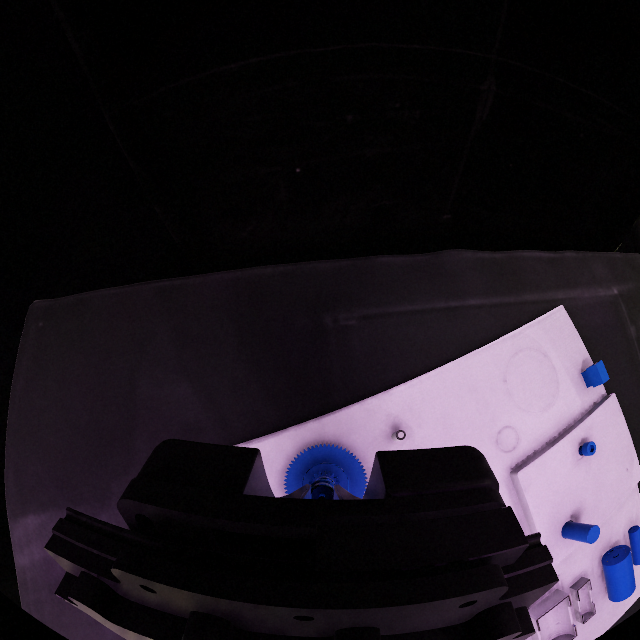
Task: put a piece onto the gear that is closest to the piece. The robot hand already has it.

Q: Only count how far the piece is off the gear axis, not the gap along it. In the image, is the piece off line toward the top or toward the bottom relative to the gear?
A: Toward the top

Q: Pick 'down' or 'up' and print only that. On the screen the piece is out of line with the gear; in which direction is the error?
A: up

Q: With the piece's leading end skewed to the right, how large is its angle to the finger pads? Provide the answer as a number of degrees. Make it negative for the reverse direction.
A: 0

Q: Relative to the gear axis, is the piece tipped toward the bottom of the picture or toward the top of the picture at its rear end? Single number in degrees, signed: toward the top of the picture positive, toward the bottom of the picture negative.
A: -4

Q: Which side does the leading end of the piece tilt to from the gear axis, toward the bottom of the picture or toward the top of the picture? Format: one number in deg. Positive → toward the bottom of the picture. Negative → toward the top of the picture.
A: -4

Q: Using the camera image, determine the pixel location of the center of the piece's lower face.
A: [322, 491]

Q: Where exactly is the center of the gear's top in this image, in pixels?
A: [323, 488]

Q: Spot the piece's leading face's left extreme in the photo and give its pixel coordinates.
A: [309, 491]

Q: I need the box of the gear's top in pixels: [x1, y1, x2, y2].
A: [312, 477, 335, 500]

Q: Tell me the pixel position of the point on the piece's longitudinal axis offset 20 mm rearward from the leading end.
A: [321, 498]

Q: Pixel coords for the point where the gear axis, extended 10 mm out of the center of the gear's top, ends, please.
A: [323, 490]

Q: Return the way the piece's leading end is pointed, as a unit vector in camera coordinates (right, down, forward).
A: [0.03, 0.34, 0.94]

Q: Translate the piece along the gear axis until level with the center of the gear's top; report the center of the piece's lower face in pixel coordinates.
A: [324, 485]
